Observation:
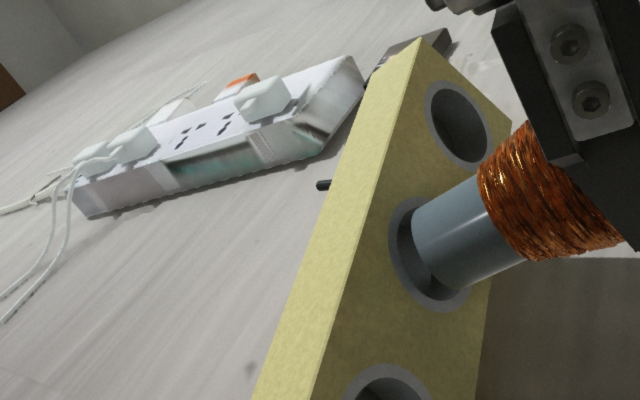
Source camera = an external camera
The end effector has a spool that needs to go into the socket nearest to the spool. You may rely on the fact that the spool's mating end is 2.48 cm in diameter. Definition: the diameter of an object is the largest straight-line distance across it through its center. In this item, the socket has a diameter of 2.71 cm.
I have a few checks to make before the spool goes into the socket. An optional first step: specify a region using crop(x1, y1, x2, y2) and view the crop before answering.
crop(340, 100, 640, 400)
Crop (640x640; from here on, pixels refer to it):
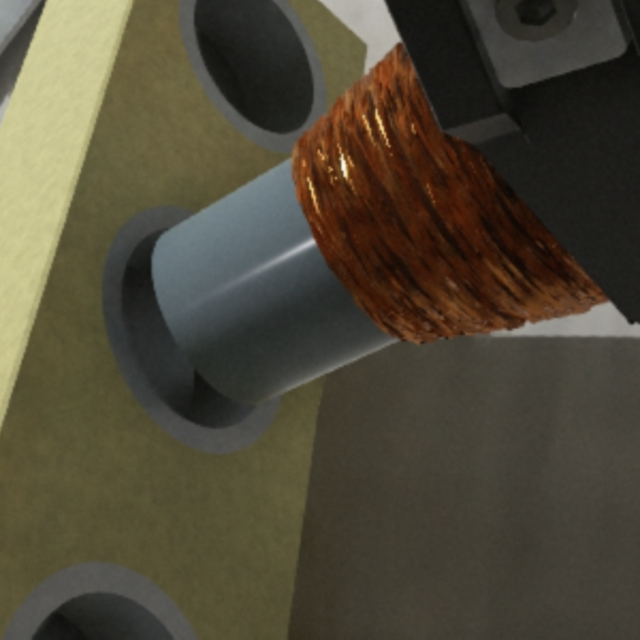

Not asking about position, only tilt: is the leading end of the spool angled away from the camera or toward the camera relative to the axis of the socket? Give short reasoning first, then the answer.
If it were straight, the spool would be seen about 51° from end-on
It's seen about 62° from end-on
Its back end leans 62 - 51 = 11° away from the camera, so its leading end points toward the camera
So: Toward

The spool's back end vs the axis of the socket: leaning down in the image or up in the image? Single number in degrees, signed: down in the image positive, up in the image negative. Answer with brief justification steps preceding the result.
Leading end at (215, 314)
30 mm back along its center line: (424, 206)
If it were straight, that would be at (418, 241)
The difference has a component of 31.4 px up in the image
At about 9.04 px/mm, that's 31.4 / 9.04 = 3.5 mm
Its back end leans asin(3.5 / 30) = 7° that way, so its leading end points down in the image
So: -7

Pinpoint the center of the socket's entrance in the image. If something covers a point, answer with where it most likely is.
(197, 325)

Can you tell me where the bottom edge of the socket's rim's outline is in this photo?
(236, 424)

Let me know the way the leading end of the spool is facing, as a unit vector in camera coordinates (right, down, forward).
[-0.66, 0.46, 0.59]

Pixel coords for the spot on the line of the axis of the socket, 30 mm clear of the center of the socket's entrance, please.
(392, 255)

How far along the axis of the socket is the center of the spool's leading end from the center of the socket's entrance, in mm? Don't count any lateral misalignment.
3.7 mm

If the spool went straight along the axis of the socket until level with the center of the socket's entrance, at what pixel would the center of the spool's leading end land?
(195, 321)
